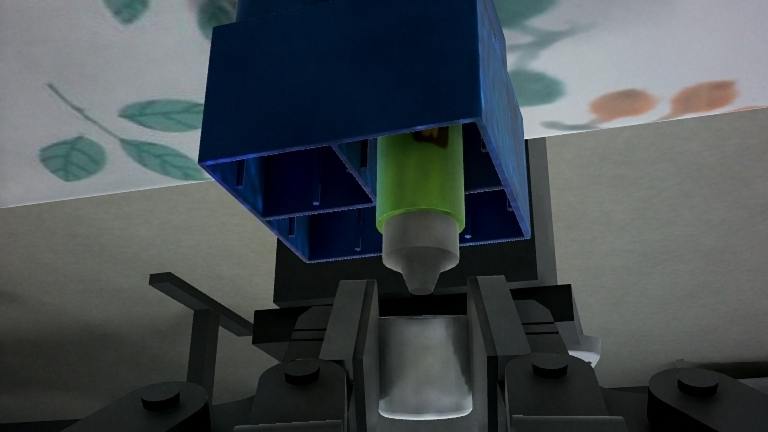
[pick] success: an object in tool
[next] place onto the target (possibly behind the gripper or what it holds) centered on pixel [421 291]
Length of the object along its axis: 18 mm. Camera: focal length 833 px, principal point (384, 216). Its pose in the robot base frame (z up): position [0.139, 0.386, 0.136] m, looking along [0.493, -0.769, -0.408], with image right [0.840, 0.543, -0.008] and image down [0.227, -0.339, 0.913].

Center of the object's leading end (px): (422, 316)
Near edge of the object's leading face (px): (422, 317)
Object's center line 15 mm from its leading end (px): (424, 395)
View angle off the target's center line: 71°
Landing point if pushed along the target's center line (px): (422, 291)
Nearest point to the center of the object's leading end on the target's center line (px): (421, 316)
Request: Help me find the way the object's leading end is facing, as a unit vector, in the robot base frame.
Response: [-0.20, 0.25, -0.95]
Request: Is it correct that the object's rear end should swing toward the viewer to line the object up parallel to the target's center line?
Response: Yes
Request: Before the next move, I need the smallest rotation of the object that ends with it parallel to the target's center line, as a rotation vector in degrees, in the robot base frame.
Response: [-14, -12, 0]
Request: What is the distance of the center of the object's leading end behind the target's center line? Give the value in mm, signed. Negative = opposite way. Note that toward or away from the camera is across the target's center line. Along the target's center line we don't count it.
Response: 0.1
